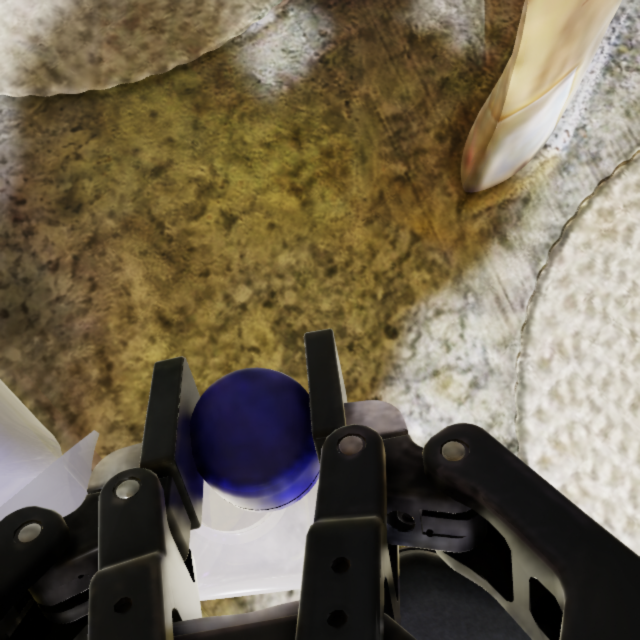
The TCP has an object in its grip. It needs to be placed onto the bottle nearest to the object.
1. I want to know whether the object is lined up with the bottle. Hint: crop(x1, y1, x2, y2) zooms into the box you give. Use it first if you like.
crop(130, 280, 400, 550)
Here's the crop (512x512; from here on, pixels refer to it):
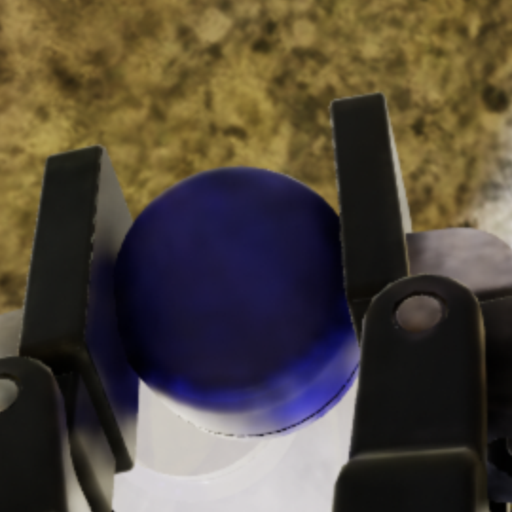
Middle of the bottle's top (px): (188,373)
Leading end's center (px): (256,320)
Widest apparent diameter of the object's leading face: 241 px
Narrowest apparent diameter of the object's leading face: 226 px
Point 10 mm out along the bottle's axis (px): (182,366)
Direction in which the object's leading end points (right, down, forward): [0.11, 0.40, 0.91]
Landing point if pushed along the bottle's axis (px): (257,324)
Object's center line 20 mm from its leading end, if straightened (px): (253,300)
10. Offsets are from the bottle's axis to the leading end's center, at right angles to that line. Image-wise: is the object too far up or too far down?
Too far up
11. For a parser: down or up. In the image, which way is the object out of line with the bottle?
up
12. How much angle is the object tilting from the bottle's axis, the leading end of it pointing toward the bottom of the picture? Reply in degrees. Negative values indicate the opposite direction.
7.1
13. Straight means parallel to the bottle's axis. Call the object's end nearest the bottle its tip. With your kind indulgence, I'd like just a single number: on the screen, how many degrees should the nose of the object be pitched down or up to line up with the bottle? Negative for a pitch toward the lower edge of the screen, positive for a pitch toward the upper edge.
+7.1°
